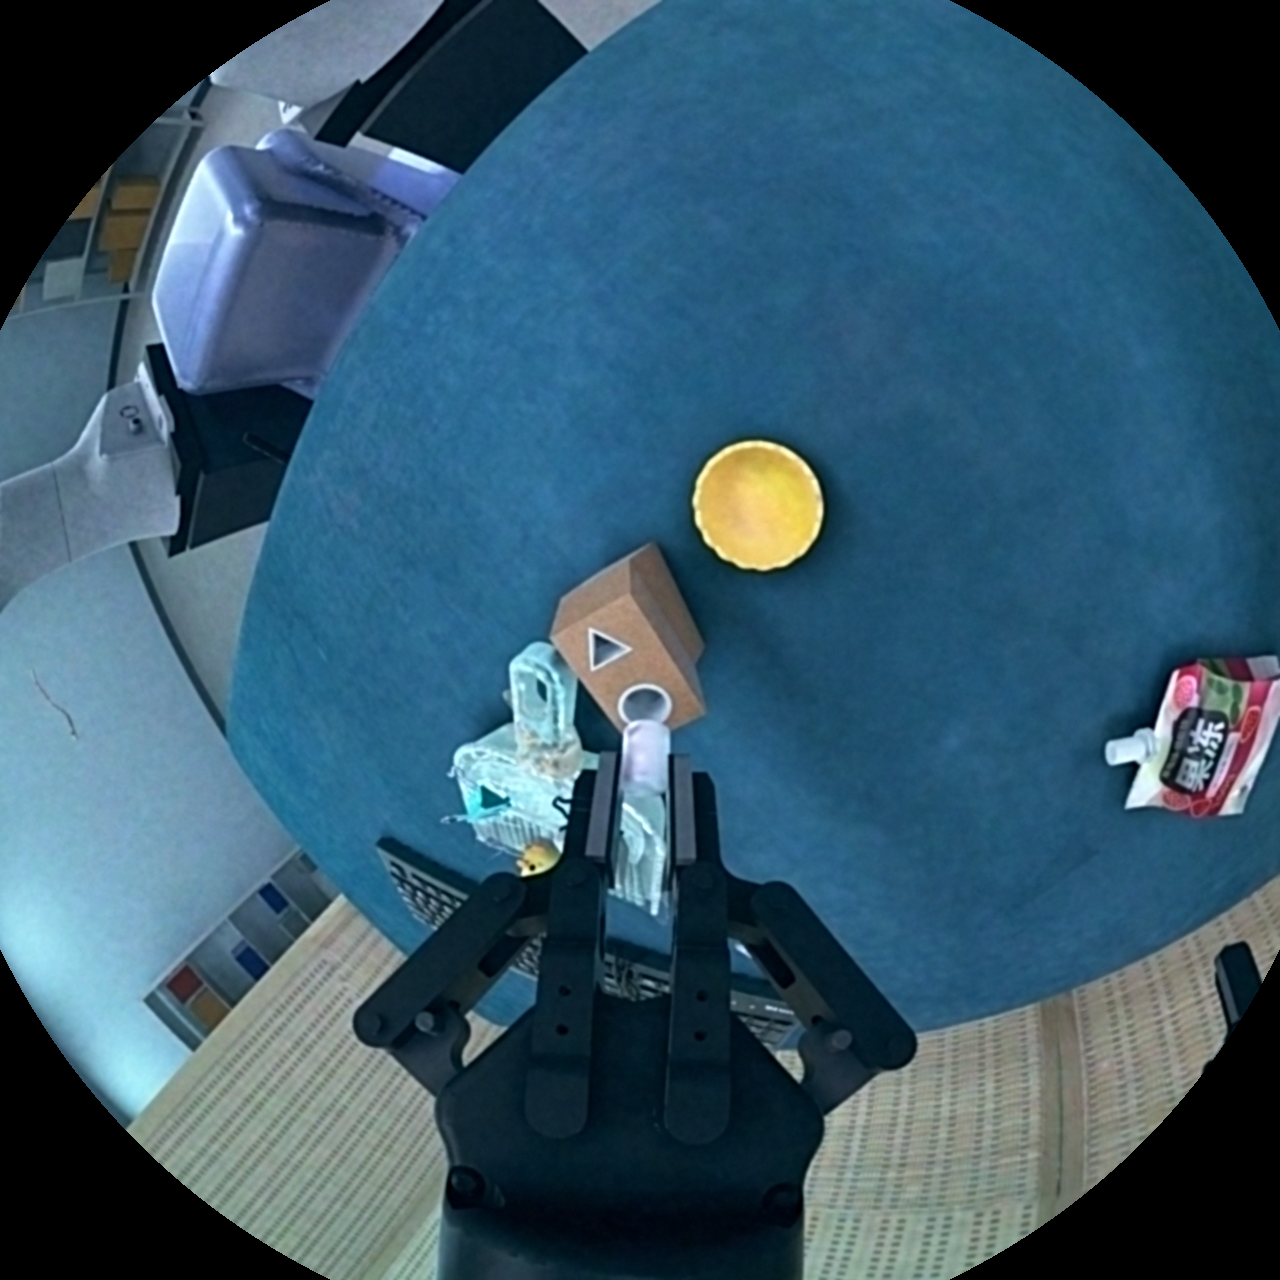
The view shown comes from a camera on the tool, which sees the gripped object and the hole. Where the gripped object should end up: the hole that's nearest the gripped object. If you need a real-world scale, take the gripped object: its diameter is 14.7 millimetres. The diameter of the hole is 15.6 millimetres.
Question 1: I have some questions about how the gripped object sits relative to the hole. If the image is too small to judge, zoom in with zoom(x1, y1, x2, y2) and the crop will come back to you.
zoom(570, 660, 730, 820)
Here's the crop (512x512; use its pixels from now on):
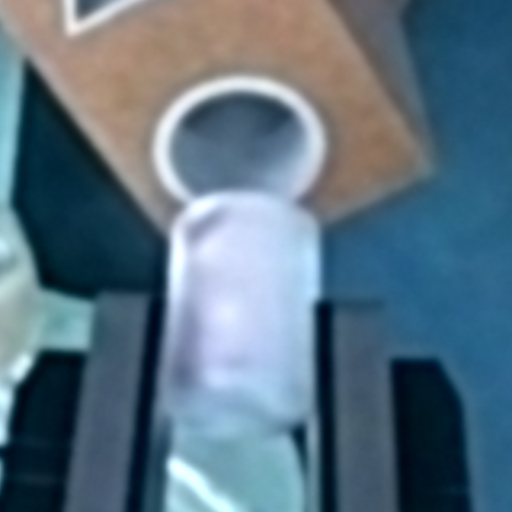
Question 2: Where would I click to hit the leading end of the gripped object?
(246, 224)
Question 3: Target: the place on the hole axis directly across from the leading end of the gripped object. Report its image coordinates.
(245, 224)
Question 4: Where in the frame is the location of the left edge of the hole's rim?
(167, 155)
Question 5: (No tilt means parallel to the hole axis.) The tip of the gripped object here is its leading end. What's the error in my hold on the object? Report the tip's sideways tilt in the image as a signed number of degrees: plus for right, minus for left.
5.8°
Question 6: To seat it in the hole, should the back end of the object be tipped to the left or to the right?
right
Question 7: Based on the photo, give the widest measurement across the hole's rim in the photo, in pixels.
143
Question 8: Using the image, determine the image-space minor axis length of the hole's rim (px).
117
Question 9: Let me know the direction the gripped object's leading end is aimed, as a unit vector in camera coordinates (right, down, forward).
[0.04, -0.75, 0.66]
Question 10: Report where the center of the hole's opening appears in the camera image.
(239, 150)
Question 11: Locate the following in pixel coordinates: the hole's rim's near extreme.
(235, 89)
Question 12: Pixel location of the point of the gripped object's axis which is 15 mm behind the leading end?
(241, 356)
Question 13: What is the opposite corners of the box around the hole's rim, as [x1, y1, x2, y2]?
[168, 89, 310, 207]
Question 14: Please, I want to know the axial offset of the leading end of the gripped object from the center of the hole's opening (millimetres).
13.5
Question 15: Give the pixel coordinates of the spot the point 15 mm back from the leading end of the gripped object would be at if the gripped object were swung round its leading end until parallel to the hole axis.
(254, 319)
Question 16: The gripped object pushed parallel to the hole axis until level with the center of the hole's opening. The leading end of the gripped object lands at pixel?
(241, 149)
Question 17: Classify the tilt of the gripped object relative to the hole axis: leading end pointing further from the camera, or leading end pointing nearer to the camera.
Nearer
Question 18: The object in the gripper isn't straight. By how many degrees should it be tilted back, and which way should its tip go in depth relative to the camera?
21.9°, tip away from the camera
